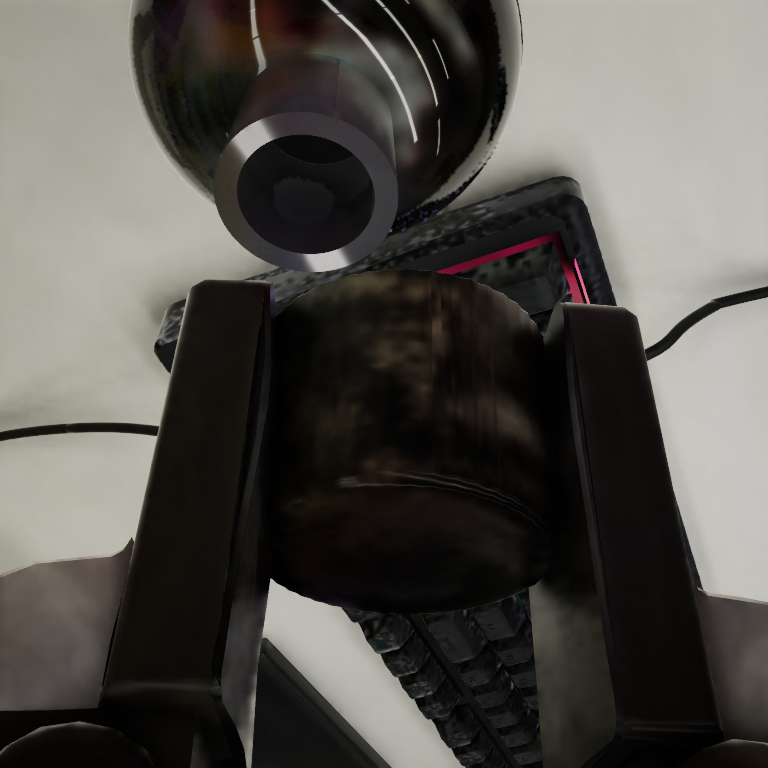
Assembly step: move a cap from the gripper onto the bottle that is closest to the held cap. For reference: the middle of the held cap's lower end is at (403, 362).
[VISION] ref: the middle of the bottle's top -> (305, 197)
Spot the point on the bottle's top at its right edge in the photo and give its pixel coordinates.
(397, 206)
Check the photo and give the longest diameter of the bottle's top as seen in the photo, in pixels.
185 px
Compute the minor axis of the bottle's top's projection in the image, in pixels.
159 px
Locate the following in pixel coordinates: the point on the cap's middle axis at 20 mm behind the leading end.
(401, 555)
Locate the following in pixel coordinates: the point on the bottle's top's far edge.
(302, 273)
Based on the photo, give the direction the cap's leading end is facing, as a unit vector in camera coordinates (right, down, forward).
[0.02, -0.81, 0.59]
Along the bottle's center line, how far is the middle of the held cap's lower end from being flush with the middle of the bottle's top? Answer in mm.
30.4 mm
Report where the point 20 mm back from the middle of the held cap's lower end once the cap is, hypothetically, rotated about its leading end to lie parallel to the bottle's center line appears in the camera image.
(402, 528)
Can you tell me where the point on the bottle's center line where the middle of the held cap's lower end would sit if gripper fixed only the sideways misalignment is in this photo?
(278, 363)
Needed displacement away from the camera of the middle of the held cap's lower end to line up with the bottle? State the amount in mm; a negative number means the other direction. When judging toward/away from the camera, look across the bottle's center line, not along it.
1.5
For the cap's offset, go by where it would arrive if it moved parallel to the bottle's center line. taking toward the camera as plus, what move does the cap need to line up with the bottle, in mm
-1.5 mm
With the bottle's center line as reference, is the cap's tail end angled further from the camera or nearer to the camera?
further
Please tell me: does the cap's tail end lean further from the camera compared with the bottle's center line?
yes
